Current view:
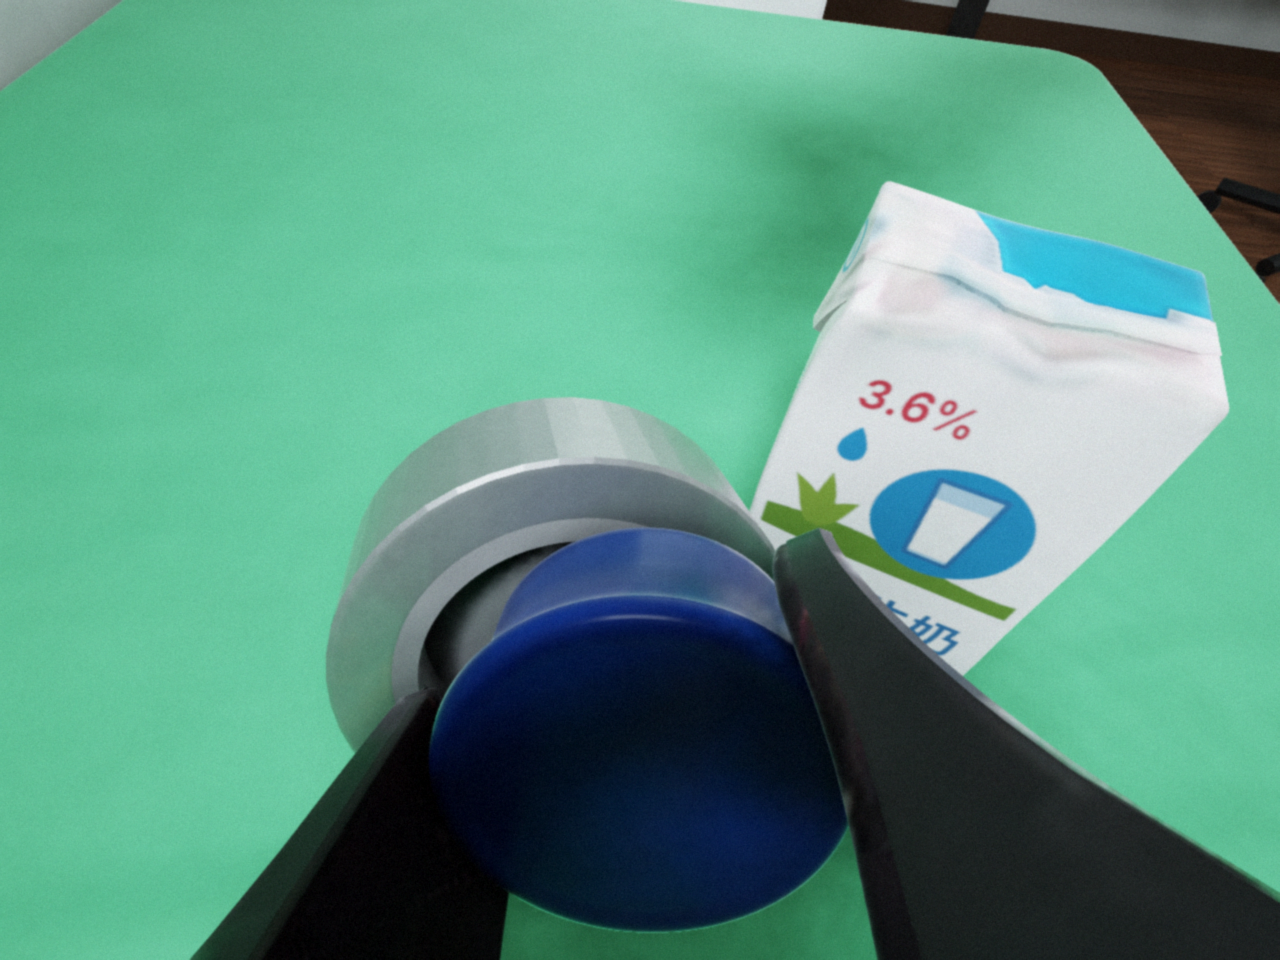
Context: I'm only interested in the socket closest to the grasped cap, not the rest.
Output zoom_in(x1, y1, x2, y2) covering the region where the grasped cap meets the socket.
zoom_in(280, 170, 950, 840)
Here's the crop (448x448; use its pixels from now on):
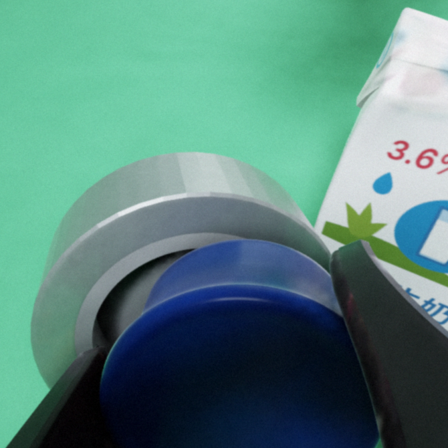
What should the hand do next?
Swing the grasped cap's back end 13 degrees right and 5 degrees away from the camera, pivoting on its leading end. Shift the grasped cap 10.5 mm left and 4.3 mm away from the camera. Then guide it straight in.
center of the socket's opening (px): (197, 334)
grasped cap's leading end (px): (246, 328)
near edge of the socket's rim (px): (173, 252)
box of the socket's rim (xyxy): [92, 248, 293, 407]
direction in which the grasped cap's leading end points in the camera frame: [0.04, -0.40, 0.91]
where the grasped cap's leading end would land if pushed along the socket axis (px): (239, 307)
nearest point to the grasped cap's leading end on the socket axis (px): (201, 357)
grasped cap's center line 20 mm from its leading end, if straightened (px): (270, 405)
